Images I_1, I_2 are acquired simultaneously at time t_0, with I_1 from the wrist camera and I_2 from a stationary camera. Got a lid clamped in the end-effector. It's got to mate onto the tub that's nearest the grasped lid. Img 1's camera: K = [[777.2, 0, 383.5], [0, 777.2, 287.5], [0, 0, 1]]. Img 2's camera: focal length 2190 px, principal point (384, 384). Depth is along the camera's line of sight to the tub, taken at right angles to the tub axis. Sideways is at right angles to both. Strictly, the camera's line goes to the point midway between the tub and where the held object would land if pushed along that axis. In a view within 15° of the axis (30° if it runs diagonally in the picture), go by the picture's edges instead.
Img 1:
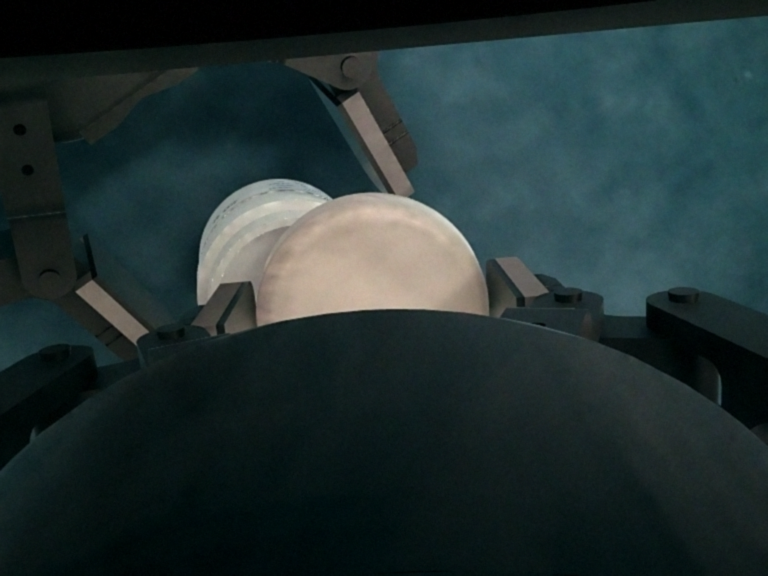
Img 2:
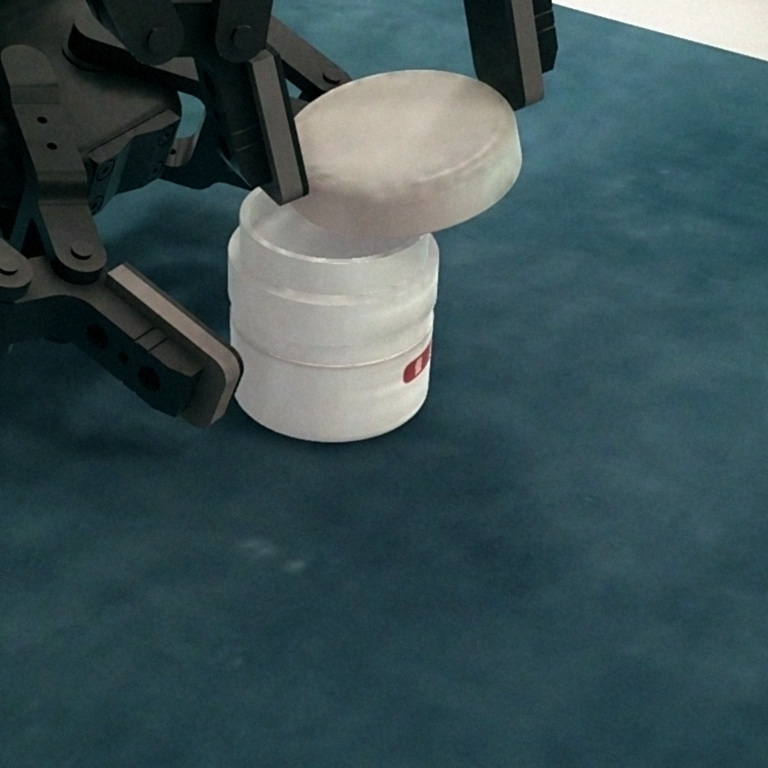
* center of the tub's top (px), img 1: (298, 303)
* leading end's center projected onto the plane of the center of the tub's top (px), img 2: (401, 200)
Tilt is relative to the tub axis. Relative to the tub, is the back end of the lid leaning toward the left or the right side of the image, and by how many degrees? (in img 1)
Toward the left side, 10 degrees
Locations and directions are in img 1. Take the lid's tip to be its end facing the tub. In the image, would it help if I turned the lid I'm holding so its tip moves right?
No
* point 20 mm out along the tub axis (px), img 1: (309, 331)
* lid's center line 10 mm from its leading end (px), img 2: (397, 134)
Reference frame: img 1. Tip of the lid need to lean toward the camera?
Yes
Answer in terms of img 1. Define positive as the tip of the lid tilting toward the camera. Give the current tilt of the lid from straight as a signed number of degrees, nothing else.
-5
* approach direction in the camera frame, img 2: [-0.04, 0.83, 0.56]
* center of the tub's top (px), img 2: (334, 214)
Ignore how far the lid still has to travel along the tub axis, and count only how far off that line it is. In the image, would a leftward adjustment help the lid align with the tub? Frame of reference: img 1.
Yes
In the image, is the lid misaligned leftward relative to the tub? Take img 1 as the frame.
No
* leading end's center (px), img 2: (403, 171)
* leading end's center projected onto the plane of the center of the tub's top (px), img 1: (365, 294)
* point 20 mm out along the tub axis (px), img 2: (337, 137)
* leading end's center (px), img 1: (372, 303)
